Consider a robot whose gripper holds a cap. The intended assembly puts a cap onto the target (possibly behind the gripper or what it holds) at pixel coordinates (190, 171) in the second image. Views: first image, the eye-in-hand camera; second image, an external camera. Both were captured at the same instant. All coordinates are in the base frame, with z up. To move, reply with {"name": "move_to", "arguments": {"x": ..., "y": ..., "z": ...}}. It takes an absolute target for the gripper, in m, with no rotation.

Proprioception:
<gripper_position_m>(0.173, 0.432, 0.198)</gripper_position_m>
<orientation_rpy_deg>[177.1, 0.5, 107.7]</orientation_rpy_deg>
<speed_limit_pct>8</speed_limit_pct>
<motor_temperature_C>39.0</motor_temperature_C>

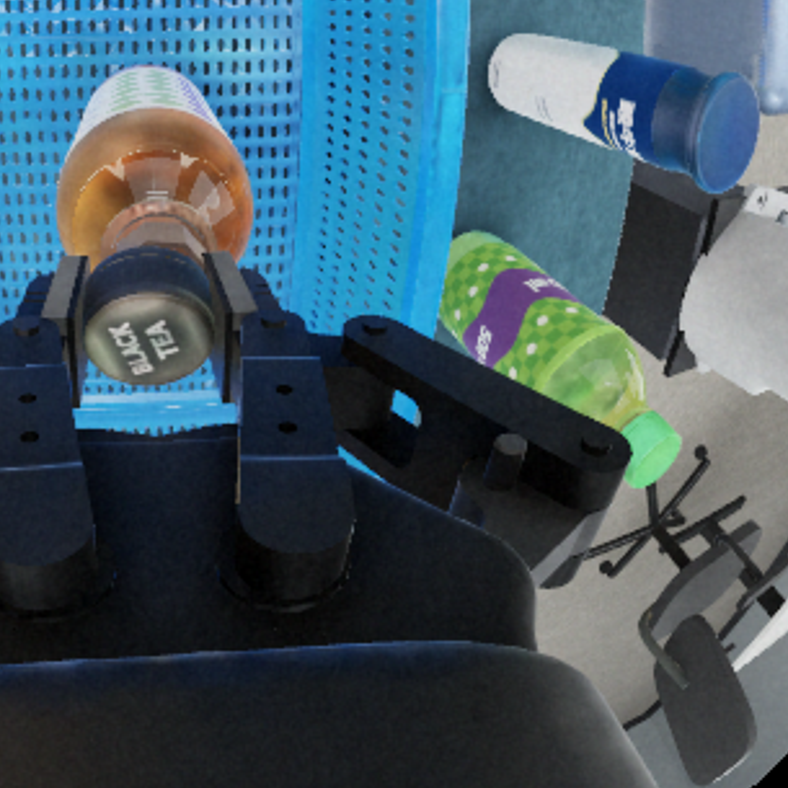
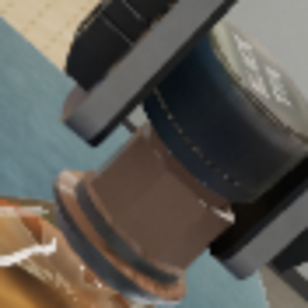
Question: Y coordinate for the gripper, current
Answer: 0.432 m
